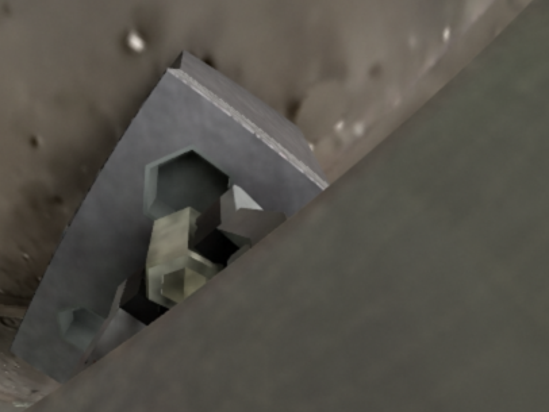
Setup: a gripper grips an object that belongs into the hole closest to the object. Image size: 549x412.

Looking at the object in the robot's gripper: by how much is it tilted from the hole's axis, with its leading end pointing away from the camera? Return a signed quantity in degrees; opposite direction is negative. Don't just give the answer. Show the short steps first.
Leading end at [186, 239]
20 mm back along its center line: [184, 282]
If it were straight, that would be at [177, 274]
The difference has a component of 6.1 px farther from the camera
At about 3.07 px/mm, that's 6.1 / 3.07 = 2.0 mm
Its rear end leans asin(2.0 / 20) = 6° that way, so its leading end points closer to the camera
Answer: -6
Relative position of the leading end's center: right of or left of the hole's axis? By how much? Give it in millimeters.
4.2 mm right
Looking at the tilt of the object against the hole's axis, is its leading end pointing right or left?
left
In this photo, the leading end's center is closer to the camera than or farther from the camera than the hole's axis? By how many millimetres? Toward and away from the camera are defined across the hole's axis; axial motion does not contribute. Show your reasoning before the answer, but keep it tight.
Leading end at [186, 239], hole at [187, 195]
Gap along the axis ≈ 2.9 mm
Pushed straight in, it lands at [188, 235]
Its miss has a component of 38.2 px farther from the camera
Scale that way ≈ 2.89 px/mm
Offset = 38.2 / 2.89 = 13.2 mm
Answer: 13.2 mm farther
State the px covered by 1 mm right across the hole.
3.3
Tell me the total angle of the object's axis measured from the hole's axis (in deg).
9
